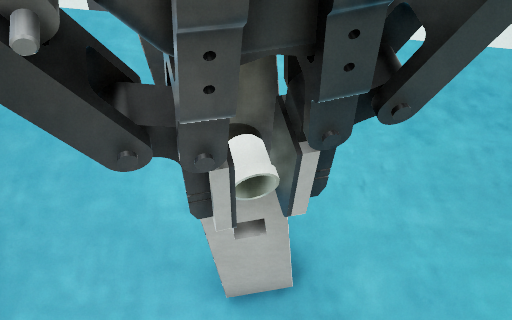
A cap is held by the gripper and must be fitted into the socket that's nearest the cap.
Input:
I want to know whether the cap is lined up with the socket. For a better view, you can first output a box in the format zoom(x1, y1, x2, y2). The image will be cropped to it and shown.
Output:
zoom(180, 70, 330, 220)
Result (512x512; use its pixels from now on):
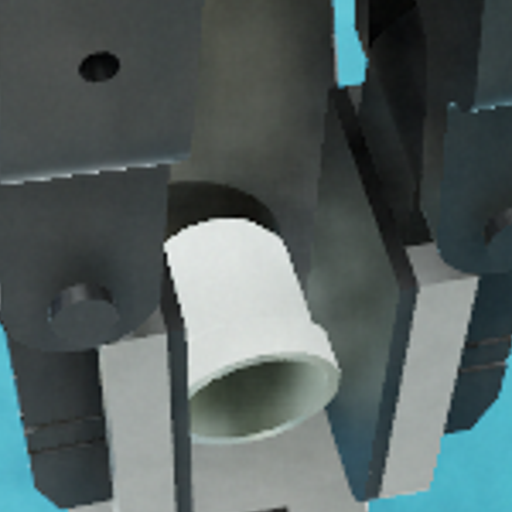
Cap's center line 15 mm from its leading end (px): [249, 384]
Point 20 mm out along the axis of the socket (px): [204, 412]
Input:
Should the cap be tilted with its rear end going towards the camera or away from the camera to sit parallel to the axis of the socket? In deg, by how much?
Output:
Towards, 7°
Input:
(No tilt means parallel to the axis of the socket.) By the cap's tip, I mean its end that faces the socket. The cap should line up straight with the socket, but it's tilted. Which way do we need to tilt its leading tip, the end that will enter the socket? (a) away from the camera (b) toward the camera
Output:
a
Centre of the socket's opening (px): [180, 249]
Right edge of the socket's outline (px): [282, 233]
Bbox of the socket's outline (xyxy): [79, 181, 279, 312]
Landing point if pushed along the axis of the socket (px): [206, 223]
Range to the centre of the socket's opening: 18.5 cm
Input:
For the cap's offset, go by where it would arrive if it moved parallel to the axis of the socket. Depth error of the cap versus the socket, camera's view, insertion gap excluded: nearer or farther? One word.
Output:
nearer
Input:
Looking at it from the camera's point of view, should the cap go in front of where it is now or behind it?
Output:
behind
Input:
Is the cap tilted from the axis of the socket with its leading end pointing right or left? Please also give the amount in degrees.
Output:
Left, 6°
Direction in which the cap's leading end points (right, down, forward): [-0.25, -0.83, 0.49]
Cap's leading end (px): [211, 254]
